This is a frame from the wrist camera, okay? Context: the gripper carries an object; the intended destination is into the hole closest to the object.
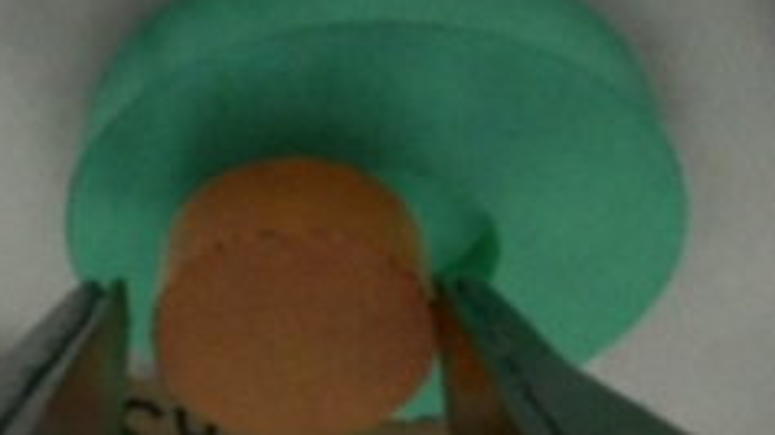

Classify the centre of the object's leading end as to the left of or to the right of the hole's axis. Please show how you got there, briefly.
Leading end at (293, 264), hole at (371, 257)
Gap along the axis ≈ 8.3 mm
Pushed straight in, it lands at (294, 217)
Its miss has a component of 76.4 px to the left
Scale that way ≈ 6.92 px/mm
Offset = 76.4 / 6.92 = 11.0 mm
Final answer: left
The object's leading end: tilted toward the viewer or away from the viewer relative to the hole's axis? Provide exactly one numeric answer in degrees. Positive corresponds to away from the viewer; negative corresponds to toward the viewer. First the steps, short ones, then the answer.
If it were straight, the object would be seen about 52° from end-on
It's seen about 41° from end-on
Its rear end leans 52 - 41 = 11° toward the viewer, so its leading end points away from the viewer
Final answer: 11
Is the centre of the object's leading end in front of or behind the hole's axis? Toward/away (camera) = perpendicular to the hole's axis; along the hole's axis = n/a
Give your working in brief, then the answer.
Leading end at (293, 264), hole at (371, 257)
Gap along the axis ≈ 8.3 mm
Pushed straight in, it lands at (294, 217)
Its miss has a component of 41.0 px toward the viewer
Scale that way ≈ 4.44 px/mm
Offset = 41.0 / 4.44 = 9.2 mm
Final answer: in front
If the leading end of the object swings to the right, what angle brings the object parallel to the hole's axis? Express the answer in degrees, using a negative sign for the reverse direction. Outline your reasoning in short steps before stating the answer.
Leading end at (293, 264)
10 mm back along its center line: (293, 316)
If it were straight, that would be at (293, 326)
The difference has a component of 1.3 px to the right
At about 7.72 px/mm, that's 1.3 / 7.72 = 0.2 mm
Its rear end leans asin(0.2 / 10) = 1° that way, so its leading end points to the left
Final answer: 1
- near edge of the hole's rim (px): (372, 170)
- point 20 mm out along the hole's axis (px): (378, 377)
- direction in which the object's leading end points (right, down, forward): [0.01, -0.48, 0.88]
